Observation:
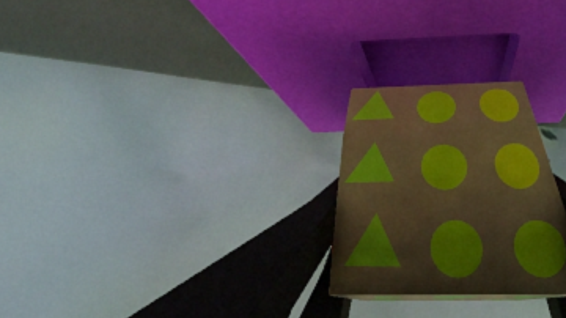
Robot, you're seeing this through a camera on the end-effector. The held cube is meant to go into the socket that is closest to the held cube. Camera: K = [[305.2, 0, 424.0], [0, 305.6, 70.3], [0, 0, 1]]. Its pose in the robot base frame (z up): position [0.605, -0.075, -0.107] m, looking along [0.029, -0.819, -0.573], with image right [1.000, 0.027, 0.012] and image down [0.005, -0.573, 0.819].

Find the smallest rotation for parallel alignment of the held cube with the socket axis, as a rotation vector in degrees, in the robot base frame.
[3, 1, 0]
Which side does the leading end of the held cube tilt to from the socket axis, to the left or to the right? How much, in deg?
0°
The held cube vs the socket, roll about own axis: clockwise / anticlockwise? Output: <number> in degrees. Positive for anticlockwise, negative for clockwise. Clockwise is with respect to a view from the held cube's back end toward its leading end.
0
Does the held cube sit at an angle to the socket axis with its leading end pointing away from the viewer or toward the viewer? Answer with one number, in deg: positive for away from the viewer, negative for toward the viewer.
3
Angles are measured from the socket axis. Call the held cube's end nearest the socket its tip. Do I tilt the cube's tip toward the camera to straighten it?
Yes.
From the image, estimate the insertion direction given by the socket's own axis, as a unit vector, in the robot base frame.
[0.00, 0.00, -1.00]
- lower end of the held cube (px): (439, 125)
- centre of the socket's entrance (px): (436, 83)
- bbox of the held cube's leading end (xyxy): [350, 80, 524, 155]
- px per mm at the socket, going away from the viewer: 1.2
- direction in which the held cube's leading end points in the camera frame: [0.00, -0.79, 0.61]
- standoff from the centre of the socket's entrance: 19.7 mm
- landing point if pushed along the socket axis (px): (437, 83)
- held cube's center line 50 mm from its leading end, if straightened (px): (445, 274)
